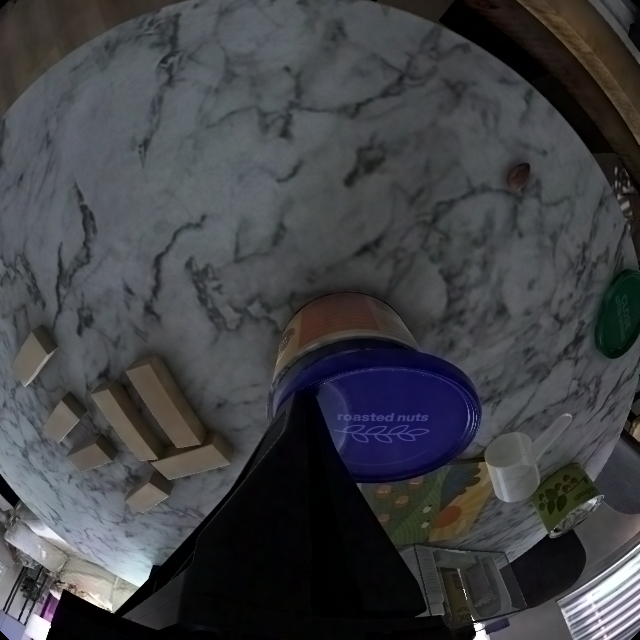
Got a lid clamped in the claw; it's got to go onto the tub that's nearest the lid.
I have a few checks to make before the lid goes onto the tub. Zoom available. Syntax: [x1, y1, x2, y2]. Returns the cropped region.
[180, 190, 530, 540]
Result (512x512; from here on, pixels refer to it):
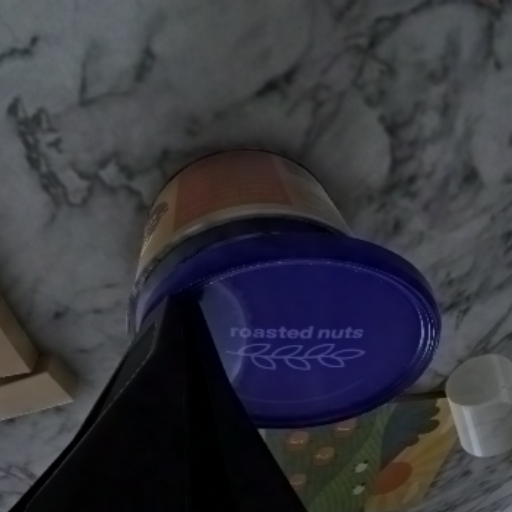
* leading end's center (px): (290, 345)
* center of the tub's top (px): (258, 332)
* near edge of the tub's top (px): (230, 216)
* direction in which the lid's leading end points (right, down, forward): [0.08, -0.56, 0.82]
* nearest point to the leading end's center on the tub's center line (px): (263, 360)
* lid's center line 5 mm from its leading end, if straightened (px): (293, 357)
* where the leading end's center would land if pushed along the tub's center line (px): (283, 318)

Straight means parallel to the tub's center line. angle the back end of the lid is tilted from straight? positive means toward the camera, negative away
-10°

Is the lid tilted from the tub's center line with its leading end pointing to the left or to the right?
right

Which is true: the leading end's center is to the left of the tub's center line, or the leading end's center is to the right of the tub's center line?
right

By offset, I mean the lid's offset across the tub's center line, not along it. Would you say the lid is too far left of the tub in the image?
No

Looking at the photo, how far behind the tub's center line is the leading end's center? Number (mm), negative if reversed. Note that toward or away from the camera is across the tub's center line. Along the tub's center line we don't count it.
-4

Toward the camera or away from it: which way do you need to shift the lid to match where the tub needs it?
Away
